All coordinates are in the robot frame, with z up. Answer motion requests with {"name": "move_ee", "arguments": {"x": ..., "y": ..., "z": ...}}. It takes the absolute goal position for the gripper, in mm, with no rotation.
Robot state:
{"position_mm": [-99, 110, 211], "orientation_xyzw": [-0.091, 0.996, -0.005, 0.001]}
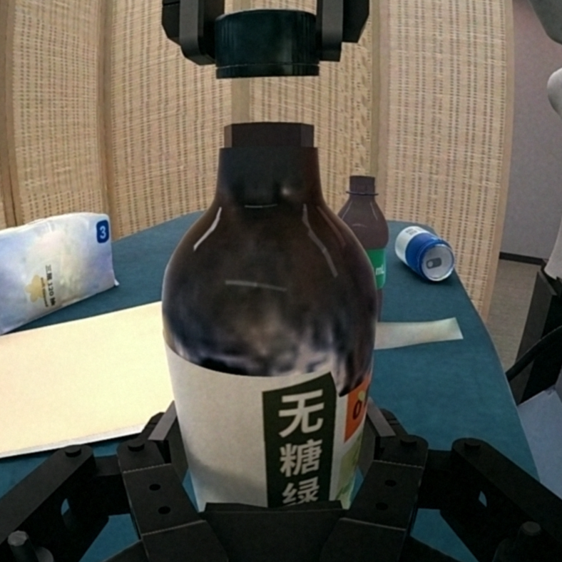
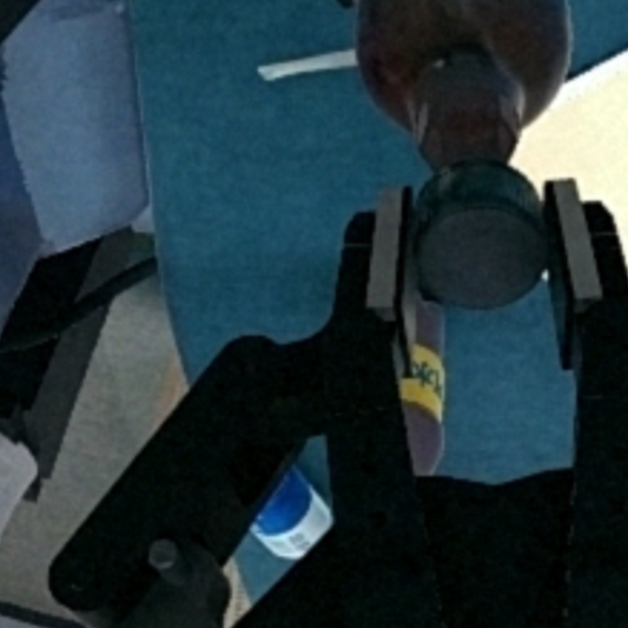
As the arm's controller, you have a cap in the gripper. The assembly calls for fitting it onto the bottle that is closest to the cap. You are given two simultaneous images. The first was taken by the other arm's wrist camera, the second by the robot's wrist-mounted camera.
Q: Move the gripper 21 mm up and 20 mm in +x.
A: {"name": "move_ee", "arguments": {"x": -79, "y": 110, "z": 232}}
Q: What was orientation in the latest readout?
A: [-0.091, 0.996, -0.005, 0.001]
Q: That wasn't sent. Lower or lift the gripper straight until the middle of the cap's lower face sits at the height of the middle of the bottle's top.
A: {"name": "move_ee", "arguments": {"x": -99, "y": 110, "z": 196}}
